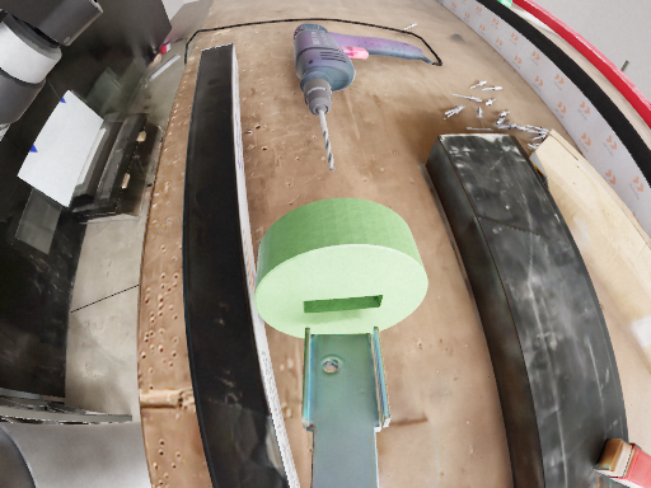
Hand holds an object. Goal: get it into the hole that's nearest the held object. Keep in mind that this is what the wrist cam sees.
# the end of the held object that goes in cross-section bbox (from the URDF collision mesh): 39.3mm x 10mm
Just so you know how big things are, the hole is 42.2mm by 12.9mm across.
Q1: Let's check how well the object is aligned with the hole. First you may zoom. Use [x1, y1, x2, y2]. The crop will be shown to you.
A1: [210, 208, 490, 488]
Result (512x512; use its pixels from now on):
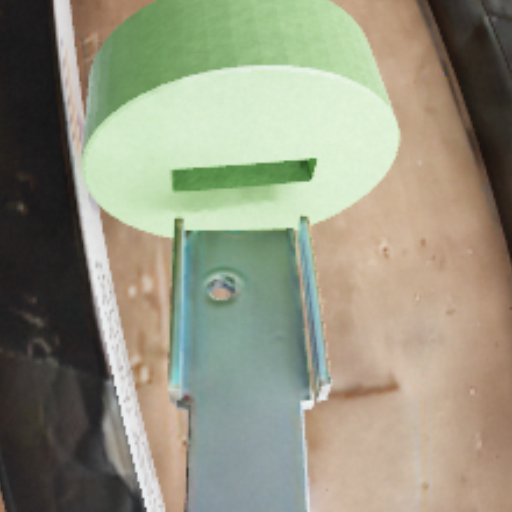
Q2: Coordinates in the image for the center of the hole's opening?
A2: [243, 176]
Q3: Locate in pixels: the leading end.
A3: [240, 225]
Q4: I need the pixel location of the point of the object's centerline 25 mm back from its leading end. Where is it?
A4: [243, 296]
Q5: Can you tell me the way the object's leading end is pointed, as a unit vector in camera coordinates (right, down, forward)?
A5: [0.01, -0.55, 0.83]
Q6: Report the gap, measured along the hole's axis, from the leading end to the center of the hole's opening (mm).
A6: 10.1 mm
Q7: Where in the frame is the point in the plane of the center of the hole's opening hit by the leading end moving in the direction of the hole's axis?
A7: [237, 196]
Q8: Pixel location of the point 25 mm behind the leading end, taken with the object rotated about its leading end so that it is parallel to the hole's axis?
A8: [250, 304]
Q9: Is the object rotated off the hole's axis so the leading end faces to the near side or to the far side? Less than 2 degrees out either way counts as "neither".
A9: Far side
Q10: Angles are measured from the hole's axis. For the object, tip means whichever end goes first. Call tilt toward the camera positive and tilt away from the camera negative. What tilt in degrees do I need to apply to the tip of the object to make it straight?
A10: +14°
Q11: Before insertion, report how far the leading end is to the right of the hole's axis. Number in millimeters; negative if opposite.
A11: -2.6
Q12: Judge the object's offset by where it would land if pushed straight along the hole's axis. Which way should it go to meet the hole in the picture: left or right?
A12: Right
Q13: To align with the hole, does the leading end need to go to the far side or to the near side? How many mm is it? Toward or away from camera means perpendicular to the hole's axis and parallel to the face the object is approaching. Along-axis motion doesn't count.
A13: Near side, 11.6 mm
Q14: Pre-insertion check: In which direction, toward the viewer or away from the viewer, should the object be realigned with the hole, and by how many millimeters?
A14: Toward the viewer, 11.6 mm
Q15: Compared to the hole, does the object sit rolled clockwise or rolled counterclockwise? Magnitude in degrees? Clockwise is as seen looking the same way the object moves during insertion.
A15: Counterclockwise, 1 degree
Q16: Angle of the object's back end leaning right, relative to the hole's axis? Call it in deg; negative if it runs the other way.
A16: -3
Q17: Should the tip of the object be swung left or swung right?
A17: It should be swung left.
